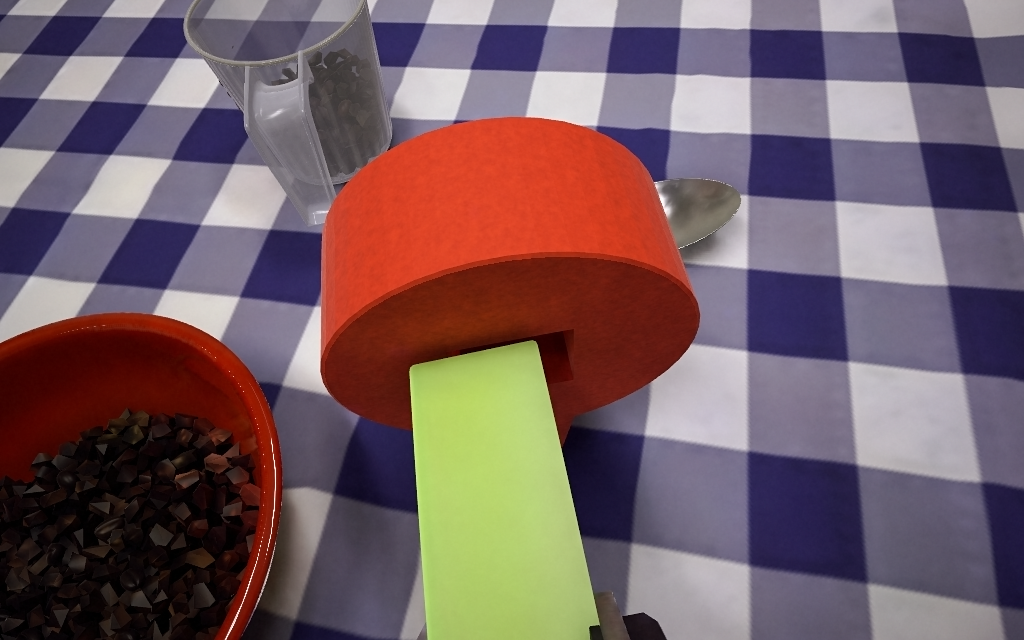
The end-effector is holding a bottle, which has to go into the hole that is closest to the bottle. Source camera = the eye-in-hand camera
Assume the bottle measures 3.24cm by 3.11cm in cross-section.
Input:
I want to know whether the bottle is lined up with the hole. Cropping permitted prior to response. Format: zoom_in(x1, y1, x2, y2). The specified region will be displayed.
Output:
zoom_in(280, 170, 750, 640)
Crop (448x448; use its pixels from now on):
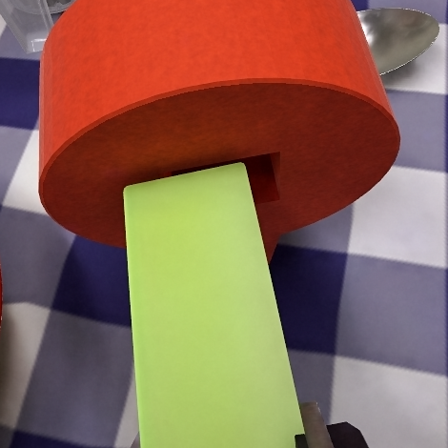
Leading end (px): (192, 198)
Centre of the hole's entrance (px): (223, 187)
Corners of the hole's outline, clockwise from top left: (156, 173), (279, 151), (280, 199), (176, 218)
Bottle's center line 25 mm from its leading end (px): (205, 282)
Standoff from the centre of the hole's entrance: 3.1 mm
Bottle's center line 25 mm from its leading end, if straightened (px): (204, 285)
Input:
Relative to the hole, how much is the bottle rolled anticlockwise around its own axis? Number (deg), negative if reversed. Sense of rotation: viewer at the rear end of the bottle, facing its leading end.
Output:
0
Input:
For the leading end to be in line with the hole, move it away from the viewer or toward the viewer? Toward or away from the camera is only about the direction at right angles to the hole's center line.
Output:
Away
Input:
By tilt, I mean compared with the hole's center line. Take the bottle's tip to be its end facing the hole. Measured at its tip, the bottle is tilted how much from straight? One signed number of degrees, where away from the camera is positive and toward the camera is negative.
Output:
+5°
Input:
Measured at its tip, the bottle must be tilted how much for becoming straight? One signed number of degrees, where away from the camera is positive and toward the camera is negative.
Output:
-5°
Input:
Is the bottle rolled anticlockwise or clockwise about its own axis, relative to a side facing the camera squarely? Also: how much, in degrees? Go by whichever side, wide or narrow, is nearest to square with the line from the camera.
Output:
5° anticlockwise
